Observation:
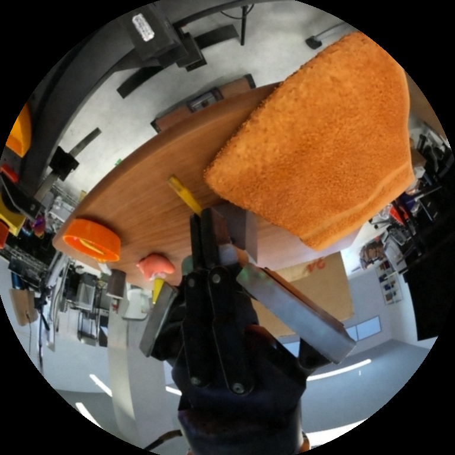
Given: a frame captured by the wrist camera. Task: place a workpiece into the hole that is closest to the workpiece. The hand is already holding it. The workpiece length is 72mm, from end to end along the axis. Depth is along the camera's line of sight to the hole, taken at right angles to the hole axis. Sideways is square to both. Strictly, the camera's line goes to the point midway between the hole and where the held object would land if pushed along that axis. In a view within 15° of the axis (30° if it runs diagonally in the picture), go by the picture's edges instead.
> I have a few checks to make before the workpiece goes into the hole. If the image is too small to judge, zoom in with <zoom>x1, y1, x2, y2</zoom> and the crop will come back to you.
<zoom>170, 190, 270, 290</zoom>
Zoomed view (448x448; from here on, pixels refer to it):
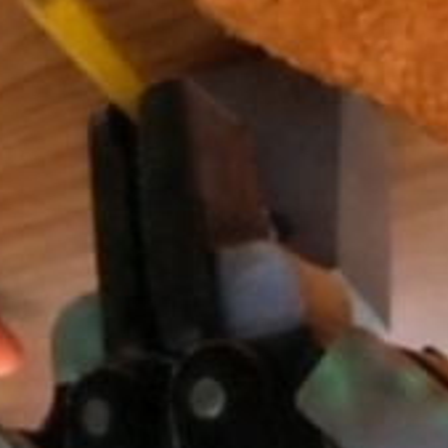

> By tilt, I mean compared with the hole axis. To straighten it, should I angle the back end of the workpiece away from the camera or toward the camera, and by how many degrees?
Toward the camera, 10 degrees

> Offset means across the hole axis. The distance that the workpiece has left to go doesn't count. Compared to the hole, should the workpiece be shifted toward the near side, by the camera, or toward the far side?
Toward the far side, 3.0 mm.

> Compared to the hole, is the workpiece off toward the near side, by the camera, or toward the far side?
Toward the near side, 3.0 mm.

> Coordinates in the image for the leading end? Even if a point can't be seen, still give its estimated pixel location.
(273, 243)

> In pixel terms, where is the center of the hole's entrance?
(274, 228)

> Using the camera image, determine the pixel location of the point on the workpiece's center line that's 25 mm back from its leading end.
(197, 161)

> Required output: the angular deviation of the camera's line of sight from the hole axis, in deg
35°

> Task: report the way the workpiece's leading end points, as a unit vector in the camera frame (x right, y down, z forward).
[0.49, 0.57, 0.66]

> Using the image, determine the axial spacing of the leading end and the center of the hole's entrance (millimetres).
1.4 mm

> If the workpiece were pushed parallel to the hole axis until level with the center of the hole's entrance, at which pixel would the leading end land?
(276, 246)

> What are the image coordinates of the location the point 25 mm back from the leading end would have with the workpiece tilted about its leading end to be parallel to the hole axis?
(210, 175)
